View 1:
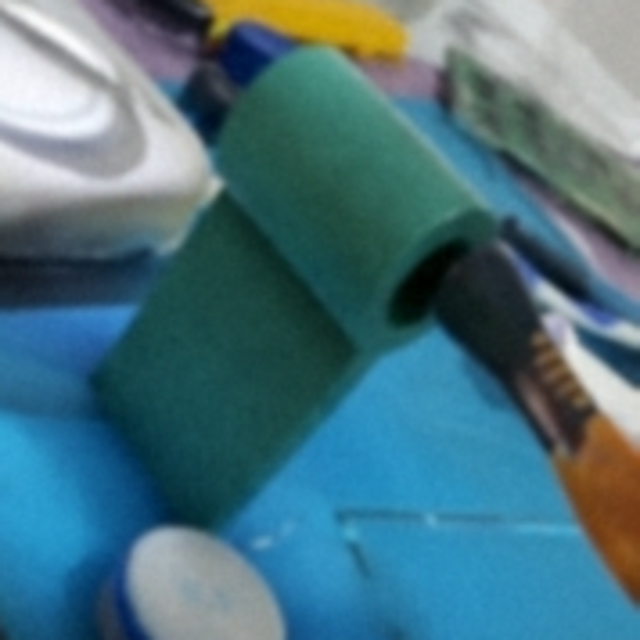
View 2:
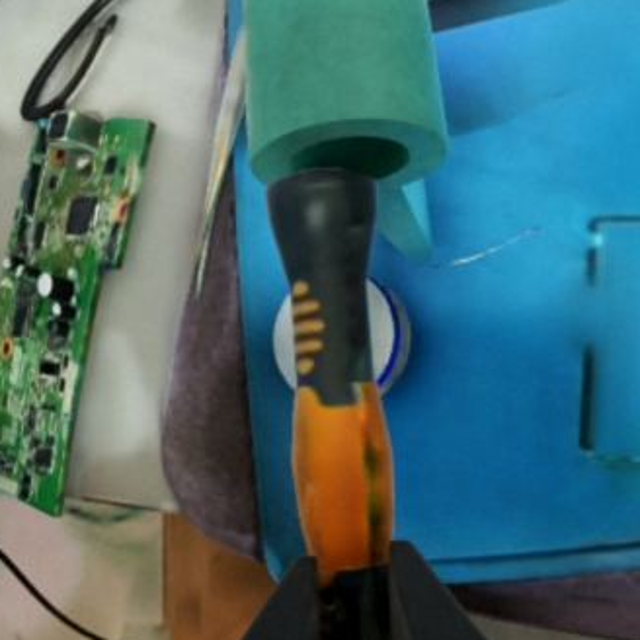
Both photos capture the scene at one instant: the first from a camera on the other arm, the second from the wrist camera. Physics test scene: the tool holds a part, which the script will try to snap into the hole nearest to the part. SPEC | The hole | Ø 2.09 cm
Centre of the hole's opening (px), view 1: (430,284)
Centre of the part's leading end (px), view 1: (461,273)
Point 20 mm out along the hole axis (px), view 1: (502,374)
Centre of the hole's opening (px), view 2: (349,162)
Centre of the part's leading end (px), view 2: (320,178)
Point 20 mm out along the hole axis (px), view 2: (360,275)
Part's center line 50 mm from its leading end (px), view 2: (345,492)
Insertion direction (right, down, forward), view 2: [-0.11, -0.97, 0.21]
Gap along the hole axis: 4.6 mm
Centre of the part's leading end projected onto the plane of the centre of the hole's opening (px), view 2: (318,152)
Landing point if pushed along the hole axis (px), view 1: (444,253)

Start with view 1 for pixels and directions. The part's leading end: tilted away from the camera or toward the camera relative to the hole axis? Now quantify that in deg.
Away, 1.1°

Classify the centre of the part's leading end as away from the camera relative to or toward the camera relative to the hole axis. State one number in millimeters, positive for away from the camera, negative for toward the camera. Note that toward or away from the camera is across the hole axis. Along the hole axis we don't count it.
-5.0

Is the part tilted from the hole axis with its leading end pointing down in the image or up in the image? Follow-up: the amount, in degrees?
Up, 2.9°

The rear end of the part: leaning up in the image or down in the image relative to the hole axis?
Down

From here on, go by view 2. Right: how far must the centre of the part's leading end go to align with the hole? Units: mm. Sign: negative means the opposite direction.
5.0

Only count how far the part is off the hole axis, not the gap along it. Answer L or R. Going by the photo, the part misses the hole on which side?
L

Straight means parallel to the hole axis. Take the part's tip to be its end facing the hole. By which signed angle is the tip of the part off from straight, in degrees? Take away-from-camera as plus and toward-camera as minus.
-2.9°

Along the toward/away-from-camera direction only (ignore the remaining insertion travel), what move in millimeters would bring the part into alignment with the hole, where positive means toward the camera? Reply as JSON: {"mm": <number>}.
{"mm": -5.5}
